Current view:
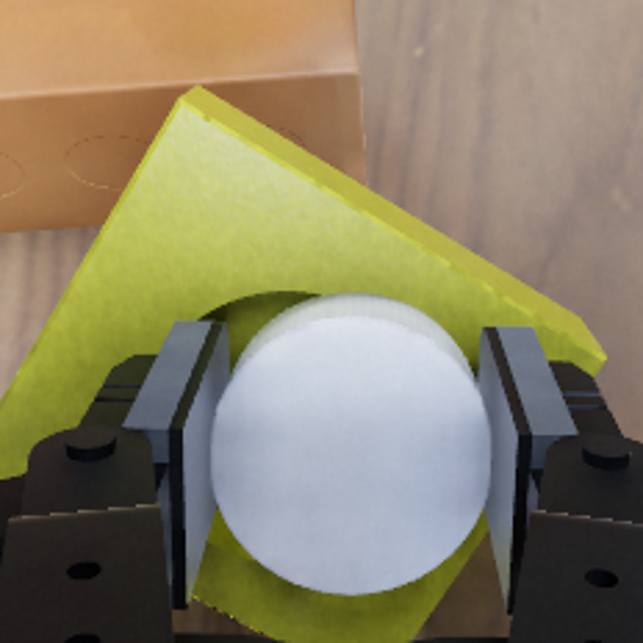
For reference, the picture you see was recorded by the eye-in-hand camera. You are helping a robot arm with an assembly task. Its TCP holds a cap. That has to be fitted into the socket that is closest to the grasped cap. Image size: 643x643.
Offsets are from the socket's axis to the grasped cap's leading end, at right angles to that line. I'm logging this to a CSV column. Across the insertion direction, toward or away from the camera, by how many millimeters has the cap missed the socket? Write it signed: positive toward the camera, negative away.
4

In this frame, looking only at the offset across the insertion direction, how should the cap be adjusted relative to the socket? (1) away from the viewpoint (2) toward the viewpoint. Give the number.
1

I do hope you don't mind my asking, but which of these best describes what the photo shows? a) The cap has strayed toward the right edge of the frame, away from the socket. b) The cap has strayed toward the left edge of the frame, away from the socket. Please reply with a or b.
a

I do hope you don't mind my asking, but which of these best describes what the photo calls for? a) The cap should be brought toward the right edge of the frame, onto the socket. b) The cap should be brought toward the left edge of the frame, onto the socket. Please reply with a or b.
b

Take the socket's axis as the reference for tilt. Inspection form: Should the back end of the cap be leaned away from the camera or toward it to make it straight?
The back end should be leaned 6° away from the camera.
